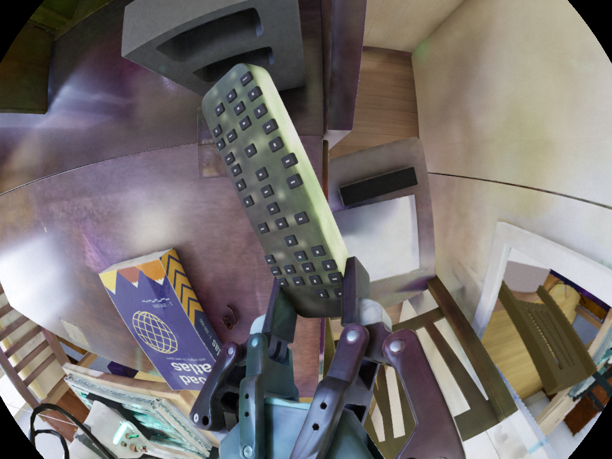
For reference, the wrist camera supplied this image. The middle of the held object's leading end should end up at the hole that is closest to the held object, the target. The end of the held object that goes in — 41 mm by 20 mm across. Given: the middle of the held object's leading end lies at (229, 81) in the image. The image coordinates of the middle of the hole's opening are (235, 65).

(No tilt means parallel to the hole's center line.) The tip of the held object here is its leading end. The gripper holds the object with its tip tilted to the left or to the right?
The tip is tilted to the left.
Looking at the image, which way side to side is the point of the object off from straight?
Left
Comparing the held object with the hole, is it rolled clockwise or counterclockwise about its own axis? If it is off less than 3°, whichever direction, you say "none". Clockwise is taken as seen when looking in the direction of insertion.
Counterclockwise
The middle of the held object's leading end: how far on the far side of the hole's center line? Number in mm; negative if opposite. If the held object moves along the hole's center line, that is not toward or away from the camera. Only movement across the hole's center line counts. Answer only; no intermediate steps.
-1.0
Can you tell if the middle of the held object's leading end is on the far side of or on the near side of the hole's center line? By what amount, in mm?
Near side, 1.0 mm
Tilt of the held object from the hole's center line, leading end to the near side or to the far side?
Far side
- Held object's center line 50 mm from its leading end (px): (263, 159)
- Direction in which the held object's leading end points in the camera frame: [-0.40, -0.90, -0.18]
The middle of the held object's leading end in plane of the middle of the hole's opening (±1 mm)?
No
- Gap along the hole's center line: 10.0 mm
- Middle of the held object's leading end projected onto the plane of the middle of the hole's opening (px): (227, 66)
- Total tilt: 13°
